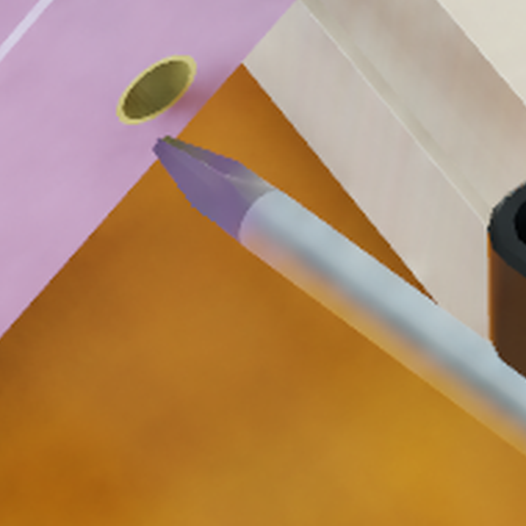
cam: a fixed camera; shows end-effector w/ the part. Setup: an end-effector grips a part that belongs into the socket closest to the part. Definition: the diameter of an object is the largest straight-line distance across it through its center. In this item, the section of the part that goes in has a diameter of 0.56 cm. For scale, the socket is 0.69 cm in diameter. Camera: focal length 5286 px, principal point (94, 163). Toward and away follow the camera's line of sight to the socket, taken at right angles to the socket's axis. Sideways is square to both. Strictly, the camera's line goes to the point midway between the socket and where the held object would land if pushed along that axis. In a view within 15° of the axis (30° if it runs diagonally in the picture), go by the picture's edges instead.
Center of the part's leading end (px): (159, 142)
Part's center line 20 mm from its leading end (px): (321, 261)
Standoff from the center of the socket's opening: 3.6 mm
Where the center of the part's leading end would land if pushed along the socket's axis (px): (135, 113)
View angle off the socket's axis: 62°
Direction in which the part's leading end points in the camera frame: [-0.66, -0.50, 0.56]
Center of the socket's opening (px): (156, 89)
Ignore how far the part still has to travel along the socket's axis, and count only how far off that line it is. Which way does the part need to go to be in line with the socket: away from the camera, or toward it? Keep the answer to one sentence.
It needs to go toward the camera.
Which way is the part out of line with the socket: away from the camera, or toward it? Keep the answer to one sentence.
It is out of line away from the camera.
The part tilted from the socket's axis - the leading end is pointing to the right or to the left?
Left
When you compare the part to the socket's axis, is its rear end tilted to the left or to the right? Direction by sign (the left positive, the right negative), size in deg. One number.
-12
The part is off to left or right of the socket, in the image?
Left
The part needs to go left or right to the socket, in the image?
Right
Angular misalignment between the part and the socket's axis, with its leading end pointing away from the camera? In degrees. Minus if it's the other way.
7
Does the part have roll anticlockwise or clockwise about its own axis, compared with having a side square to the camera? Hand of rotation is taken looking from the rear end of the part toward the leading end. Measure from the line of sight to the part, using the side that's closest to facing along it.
Anticlockwise
